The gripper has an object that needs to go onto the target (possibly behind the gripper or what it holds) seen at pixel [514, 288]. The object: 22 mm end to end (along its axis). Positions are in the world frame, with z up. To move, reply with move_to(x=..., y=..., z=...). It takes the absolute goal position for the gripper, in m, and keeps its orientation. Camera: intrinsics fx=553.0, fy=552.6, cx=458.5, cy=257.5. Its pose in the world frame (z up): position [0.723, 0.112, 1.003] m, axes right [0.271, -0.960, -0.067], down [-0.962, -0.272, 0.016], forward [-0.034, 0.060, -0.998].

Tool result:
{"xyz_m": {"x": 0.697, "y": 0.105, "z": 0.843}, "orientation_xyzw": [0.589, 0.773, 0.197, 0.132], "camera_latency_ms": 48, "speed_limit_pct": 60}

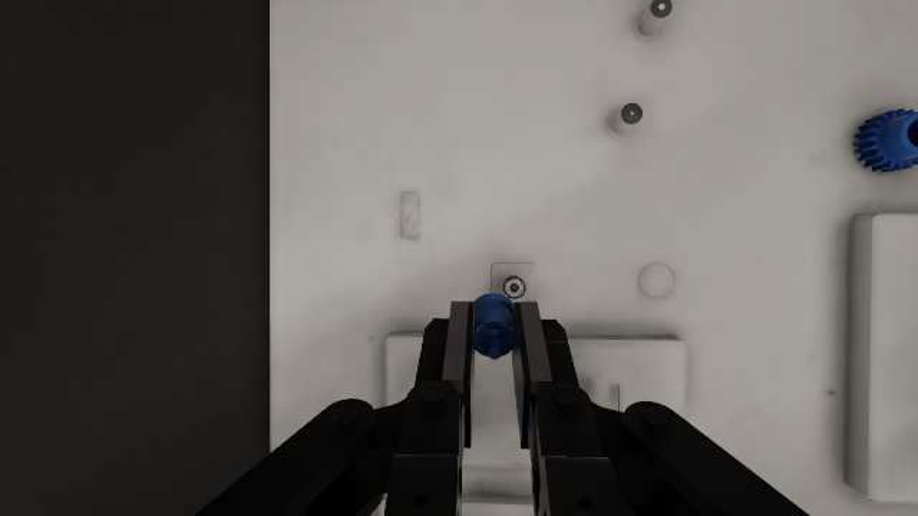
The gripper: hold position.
move_to(x=0.697, y=0.105, z=0.843)

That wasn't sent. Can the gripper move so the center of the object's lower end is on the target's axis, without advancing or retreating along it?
move_to(x=0.704, y=0.099, z=0.843)
